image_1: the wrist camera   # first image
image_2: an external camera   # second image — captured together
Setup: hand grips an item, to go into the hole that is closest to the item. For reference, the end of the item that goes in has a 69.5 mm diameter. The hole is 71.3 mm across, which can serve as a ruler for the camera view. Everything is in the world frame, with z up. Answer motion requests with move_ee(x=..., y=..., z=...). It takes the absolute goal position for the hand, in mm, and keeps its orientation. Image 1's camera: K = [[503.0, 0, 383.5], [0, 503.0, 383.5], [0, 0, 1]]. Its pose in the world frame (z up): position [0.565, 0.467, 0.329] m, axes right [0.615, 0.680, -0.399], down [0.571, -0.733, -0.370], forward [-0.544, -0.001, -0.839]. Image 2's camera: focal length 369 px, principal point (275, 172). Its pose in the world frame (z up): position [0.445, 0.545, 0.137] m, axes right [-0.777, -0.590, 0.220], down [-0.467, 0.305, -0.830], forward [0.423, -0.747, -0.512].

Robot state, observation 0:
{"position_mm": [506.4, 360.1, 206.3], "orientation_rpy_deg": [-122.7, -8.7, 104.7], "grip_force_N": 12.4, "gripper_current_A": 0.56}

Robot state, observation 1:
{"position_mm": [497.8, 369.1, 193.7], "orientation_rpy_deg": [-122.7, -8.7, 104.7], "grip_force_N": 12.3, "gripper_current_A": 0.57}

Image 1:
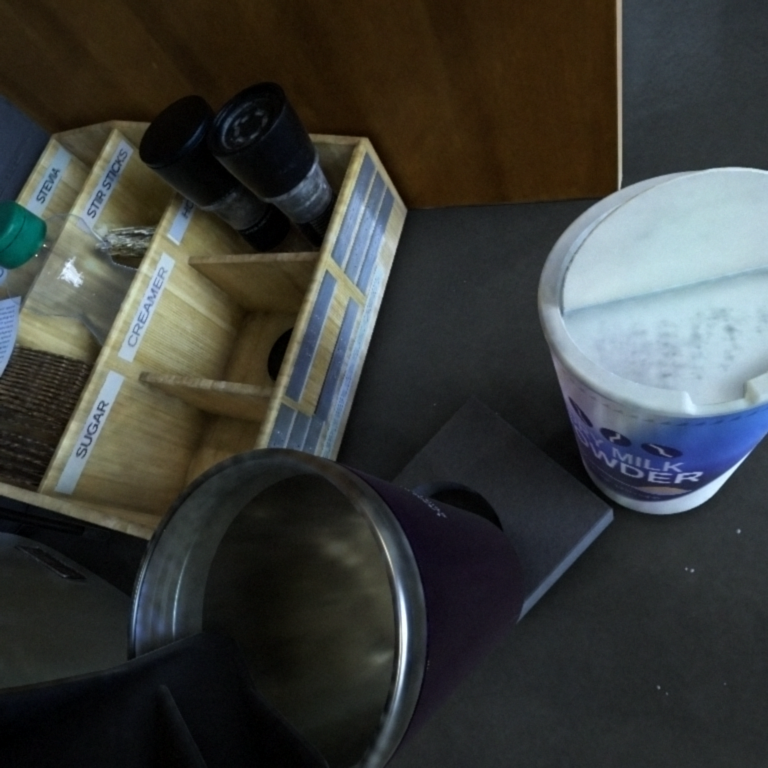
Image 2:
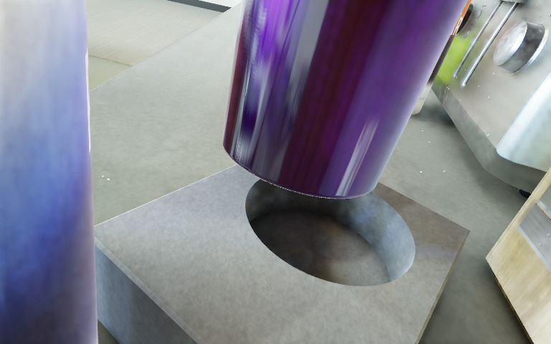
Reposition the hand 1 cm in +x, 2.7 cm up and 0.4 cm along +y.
move_ee(x=507.8, y=373.1, z=220.7)
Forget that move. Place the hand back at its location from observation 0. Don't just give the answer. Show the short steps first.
Now at [497.8, 369.1, 193.7]
Move by [8.6, -9.0, 12.6]
x: 497.8 + 8.6 = 506.4
y: 369.1 - 9.0 = 360.1
z: 193.7 + 12.6 = 206.3
Final answer: move_ee(x=506.4, y=360.1, z=206.3)
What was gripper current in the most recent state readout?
0.57 A
